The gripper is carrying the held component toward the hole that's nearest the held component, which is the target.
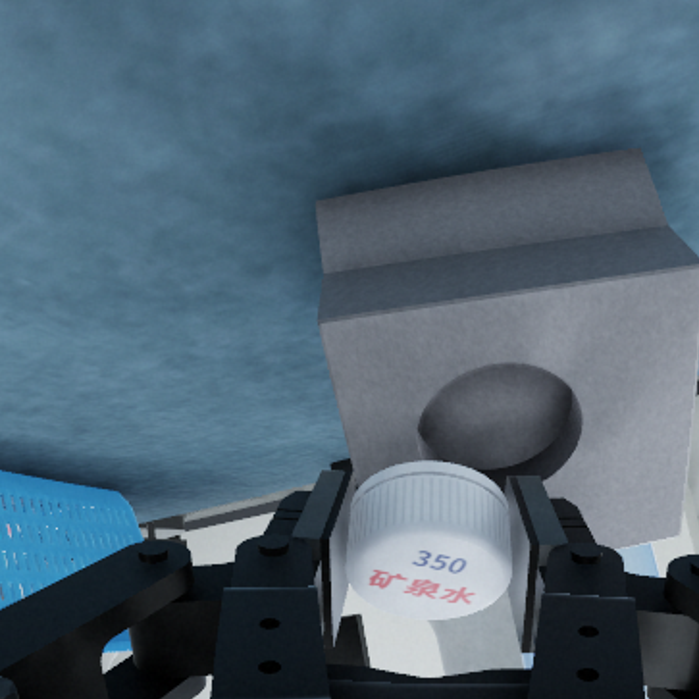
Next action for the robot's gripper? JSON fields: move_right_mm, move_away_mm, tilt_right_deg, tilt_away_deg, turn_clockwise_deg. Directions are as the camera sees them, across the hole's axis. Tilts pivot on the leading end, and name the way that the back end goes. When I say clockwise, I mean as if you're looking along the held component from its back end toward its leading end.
{"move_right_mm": 18.4, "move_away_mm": -1.7, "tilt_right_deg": 6, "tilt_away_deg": -5, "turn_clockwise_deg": 0}
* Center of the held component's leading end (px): (429, 514)
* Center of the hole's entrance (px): (500, 433)
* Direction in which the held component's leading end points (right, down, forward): [-0.01, -0.56, 0.83]
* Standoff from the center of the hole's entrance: 20 mm
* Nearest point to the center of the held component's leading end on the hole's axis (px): (515, 493)
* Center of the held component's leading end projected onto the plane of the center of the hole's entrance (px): (423, 453)
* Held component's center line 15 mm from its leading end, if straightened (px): (435, 567)
